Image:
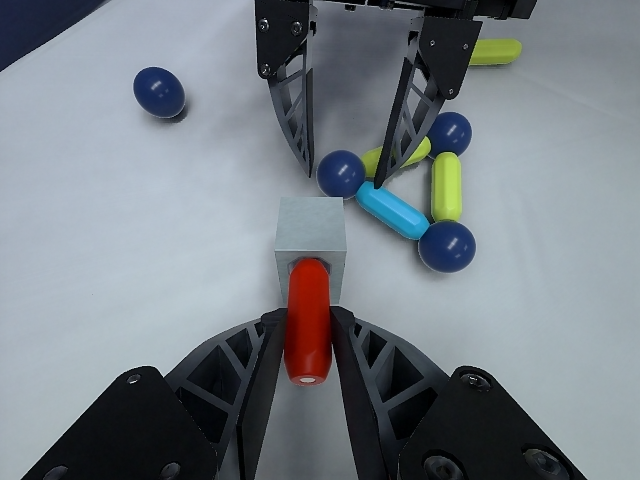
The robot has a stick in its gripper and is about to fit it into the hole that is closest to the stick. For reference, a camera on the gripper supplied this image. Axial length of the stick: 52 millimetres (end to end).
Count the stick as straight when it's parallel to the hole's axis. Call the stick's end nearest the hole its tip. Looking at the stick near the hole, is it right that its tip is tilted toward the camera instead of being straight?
No

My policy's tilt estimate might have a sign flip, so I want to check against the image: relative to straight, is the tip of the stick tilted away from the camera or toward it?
The tip is tilted away from the camera.

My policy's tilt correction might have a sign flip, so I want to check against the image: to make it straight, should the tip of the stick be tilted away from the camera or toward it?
The tip should be tilted toward the camera.

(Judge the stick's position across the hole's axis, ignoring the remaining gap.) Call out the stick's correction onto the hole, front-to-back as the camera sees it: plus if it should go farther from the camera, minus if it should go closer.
+6 mm

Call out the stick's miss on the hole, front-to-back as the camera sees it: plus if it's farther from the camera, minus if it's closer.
-6 mm
